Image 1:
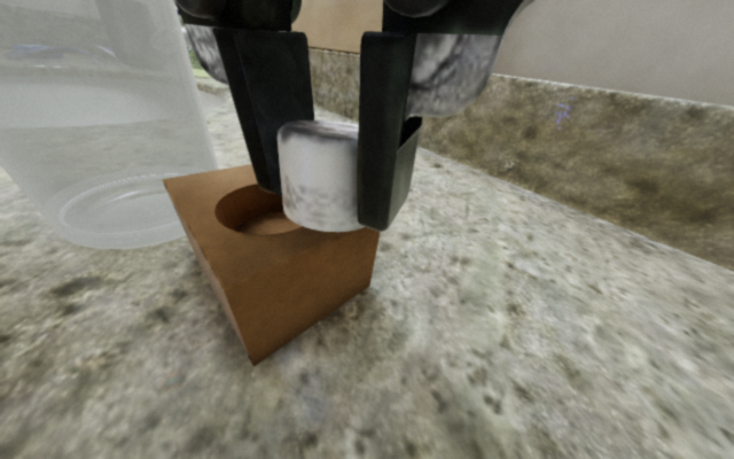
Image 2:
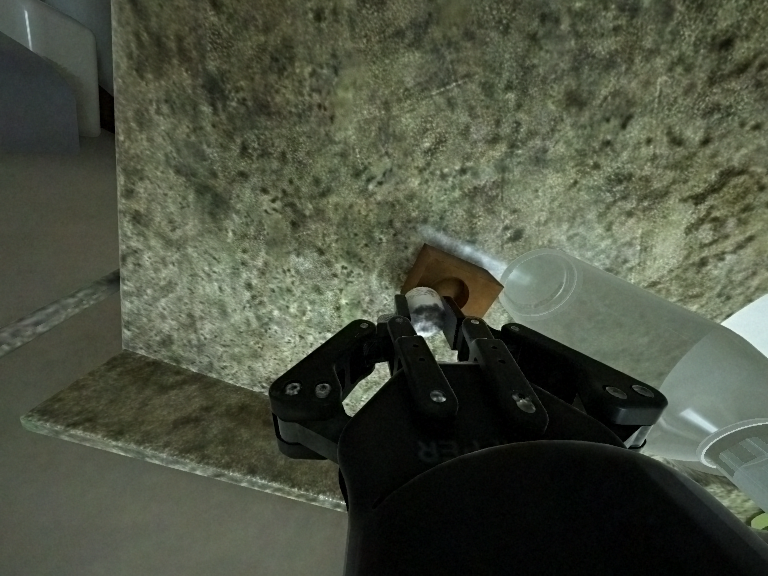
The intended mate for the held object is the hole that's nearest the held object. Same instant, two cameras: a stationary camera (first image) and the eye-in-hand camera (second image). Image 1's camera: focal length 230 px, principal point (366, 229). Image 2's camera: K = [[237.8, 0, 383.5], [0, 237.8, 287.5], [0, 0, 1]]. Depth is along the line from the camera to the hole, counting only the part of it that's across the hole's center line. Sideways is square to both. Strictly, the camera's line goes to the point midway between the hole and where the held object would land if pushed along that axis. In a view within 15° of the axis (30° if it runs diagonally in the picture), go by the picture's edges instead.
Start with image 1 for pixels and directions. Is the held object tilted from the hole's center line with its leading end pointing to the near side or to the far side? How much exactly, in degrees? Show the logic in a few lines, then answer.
Leading end at (332, 206)
20 mm back along its center line: (335, 137)
If it were straight, that would be at (335, 138)
The difference has a component of 2.1 px to the far side
At about 1.3 px/mm, that's 2.1 / 1.3 = 1.6 mm
Its tail end leans asin(1.6 / 20) = 5° that way, so its leading end points to the near side
Answer: Near side, 5 degrees
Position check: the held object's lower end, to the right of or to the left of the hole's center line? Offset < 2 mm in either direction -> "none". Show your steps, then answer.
Leading end at (332, 206), hole at (271, 204)
Gap along the axis ≈ 3.6 mm
Pushed straight in, it lands at (332, 216)
Its miss has a component of 60.0 px right
Scale that way ≈ 3.27 px/mm
Offset = 60.0 / 3.27 = 18.3 mm
Answer: Right
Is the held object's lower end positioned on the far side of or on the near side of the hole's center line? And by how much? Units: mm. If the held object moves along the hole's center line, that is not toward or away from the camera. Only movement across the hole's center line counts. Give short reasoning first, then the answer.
Image 1: leading end at (332, 206), hole at (271, 204)
Image 2: leading end at (421, 303), hole at (447, 296)
Let g be the gap along the axis, d the offset away from image 1's camera, and s the offset to the right in image 1
s ≈ 18.3 mm
In image 1 it looks -2.3 mm out along the axis: 0.86 g + 0.51 d - 0.07 s = -2.3
In image 2 it looks -2.4 mm out along the axis: 0.5 g + 0.85 d + 0.15 s = -2.4
Solving: g = 3.7 mm, d = -8.2 mm
Answer: Near side, 8.2 mm
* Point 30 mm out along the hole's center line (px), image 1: (256, 97)
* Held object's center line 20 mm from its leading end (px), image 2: (425, 320)
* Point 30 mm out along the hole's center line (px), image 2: (457, 318)
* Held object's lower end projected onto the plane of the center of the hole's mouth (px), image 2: (420, 301)
